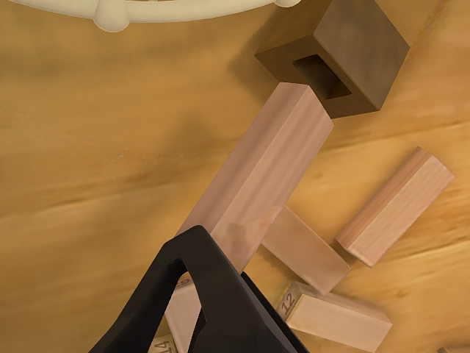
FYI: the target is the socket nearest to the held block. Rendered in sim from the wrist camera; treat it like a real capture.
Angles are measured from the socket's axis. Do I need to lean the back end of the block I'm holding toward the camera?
Yes.
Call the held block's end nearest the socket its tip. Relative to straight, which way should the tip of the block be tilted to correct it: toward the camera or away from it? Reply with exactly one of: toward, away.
away
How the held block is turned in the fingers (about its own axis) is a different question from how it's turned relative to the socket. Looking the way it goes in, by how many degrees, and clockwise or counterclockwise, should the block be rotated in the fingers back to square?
It should be rotated 8° counterclockwise back to square.
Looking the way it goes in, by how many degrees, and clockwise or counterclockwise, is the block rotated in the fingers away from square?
It's rotated 8° clockwise away from square.
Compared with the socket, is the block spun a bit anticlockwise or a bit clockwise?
clockwise
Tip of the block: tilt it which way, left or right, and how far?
4° to the left
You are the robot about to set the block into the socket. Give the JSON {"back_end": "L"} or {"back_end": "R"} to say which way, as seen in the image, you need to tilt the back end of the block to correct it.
{"back_end": "R"}
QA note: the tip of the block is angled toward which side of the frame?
Right
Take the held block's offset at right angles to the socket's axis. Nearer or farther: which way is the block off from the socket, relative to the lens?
Nearer
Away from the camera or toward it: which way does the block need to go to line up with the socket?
away
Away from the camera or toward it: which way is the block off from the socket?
toward
